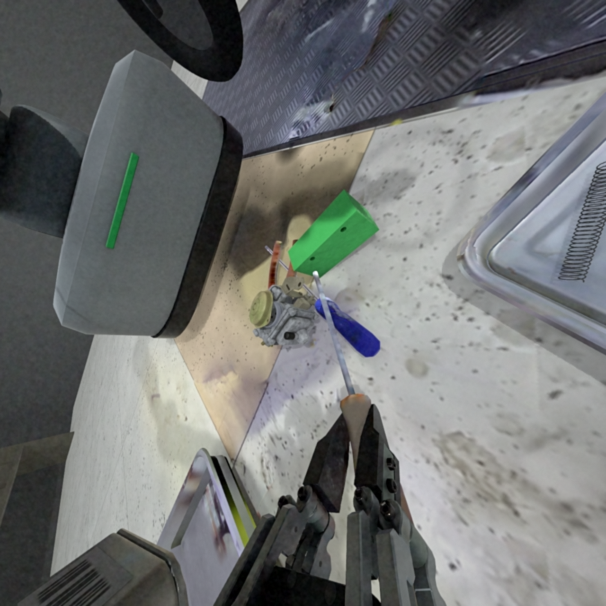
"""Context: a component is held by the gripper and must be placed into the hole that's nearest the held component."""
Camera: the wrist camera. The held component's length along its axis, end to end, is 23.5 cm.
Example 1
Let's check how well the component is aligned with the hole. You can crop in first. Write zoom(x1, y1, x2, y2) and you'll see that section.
zoom(270, 230, 370, 330)
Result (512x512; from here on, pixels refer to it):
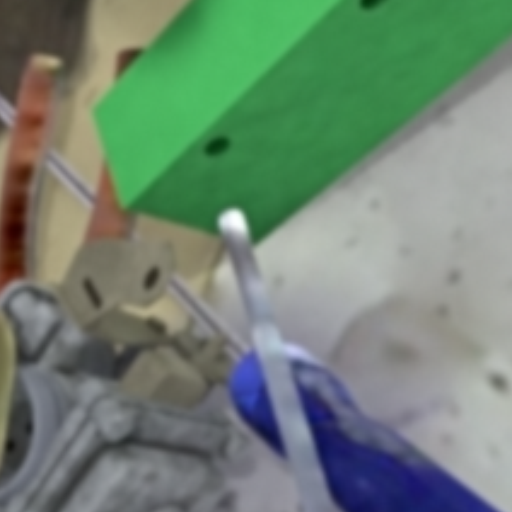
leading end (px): (230, 216)
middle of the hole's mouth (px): (217, 146)
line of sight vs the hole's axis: 54.0°
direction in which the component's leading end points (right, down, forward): [-0.17, -0.83, 0.53]
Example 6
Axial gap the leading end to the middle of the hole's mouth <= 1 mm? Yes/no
no
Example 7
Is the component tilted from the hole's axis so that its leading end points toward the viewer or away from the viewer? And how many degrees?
away, 8.6°
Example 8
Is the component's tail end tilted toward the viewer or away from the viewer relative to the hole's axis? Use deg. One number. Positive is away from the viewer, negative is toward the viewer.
-8.6
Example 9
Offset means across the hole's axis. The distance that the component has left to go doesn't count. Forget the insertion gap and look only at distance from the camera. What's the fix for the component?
Move it away from the camera.
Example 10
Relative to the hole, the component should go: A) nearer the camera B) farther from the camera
B
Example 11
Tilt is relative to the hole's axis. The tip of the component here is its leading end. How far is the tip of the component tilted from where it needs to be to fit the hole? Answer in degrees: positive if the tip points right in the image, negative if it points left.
+3.7°
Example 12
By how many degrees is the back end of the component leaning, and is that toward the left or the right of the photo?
3.7°, toward the left.
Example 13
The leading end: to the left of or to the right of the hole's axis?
left
